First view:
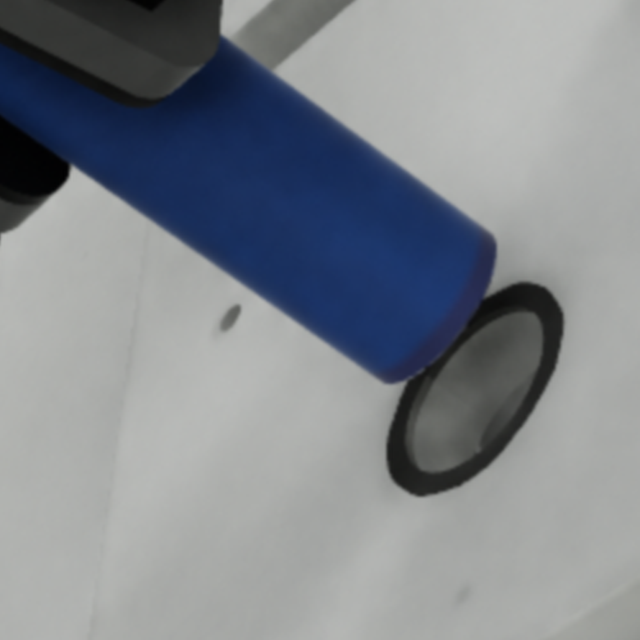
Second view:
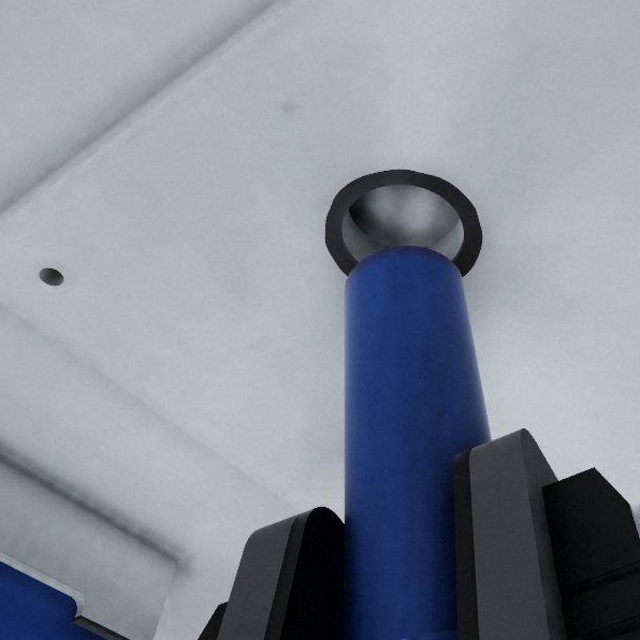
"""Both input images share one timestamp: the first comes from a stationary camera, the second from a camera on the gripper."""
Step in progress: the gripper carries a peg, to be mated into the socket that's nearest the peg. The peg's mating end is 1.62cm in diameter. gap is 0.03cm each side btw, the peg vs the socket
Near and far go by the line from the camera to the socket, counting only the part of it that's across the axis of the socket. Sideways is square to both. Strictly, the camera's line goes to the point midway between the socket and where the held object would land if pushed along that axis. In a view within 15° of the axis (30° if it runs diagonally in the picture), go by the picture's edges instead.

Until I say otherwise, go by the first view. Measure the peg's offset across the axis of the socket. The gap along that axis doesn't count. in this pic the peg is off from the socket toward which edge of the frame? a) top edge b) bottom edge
a

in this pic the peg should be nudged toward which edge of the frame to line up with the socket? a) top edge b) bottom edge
b

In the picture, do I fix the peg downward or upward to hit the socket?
Fix it downward in the picture.

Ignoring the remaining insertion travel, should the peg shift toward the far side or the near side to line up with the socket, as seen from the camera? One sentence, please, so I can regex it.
It should shift toward the near side.

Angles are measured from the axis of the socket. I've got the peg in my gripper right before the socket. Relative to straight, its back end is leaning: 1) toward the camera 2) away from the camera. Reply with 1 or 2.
2
